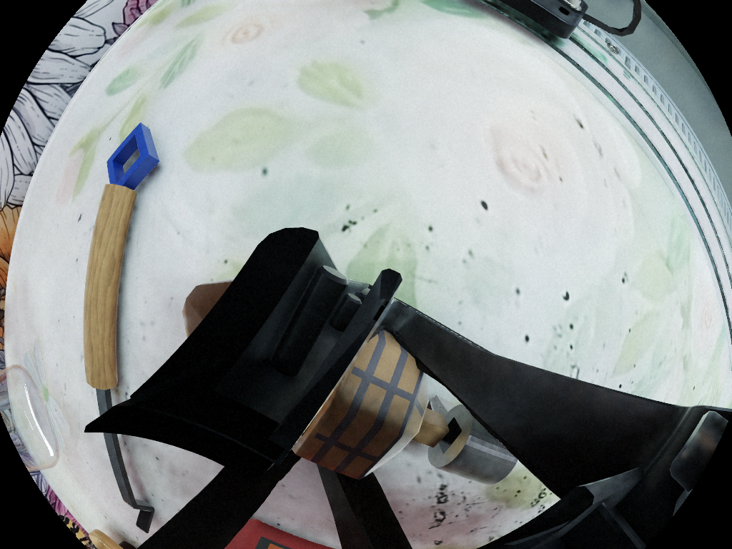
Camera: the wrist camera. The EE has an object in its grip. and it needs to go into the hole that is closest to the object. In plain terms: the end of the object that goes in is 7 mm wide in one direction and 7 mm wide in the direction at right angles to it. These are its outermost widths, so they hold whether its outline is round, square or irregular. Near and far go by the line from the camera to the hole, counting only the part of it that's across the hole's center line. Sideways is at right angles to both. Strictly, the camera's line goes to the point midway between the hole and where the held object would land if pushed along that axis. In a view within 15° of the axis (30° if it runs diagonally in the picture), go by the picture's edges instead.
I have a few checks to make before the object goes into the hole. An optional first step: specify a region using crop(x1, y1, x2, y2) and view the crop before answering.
crop(310, 350, 490, 530)
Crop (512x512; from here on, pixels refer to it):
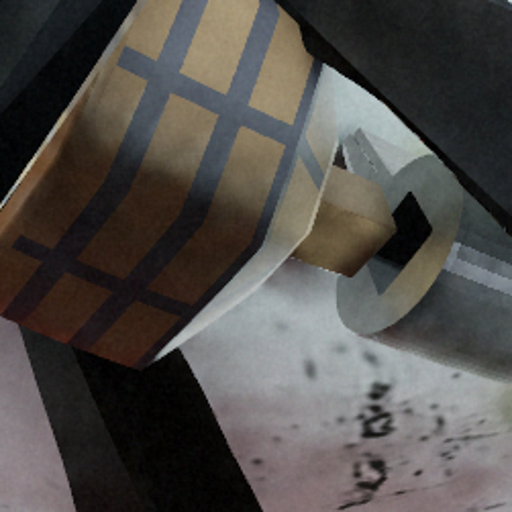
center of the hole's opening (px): x=395, y=242
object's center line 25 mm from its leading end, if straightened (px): x=132, y=113
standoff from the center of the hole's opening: 0.20 cm

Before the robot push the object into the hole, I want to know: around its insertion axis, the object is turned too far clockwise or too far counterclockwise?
Too far clockwise

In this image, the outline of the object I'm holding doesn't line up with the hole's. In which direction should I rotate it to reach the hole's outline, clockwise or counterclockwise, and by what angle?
Counterclockwise, 8.4°.
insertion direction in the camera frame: [0.86, 0.51, -0.05]

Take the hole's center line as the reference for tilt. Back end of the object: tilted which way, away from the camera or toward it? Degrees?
Toward the camera, 6.0°
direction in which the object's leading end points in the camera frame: [0.86, 0.50, 0.07]
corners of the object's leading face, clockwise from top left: x=381, y=183, x=399, y=230, x=352, y=280, x=338, y=232

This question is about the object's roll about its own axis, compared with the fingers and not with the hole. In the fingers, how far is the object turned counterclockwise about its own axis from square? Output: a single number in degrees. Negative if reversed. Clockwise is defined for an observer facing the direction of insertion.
0.9
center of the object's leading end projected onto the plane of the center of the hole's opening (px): x=384, y=238

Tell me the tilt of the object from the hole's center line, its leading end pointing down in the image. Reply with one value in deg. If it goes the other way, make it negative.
-3.3
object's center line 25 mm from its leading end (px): x=129, y=131

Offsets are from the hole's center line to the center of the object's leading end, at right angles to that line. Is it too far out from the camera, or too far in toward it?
Too far out from the camera, 2.3 mm.

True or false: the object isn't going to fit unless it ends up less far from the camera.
True
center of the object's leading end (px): x=367, y=231
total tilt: 6.8°
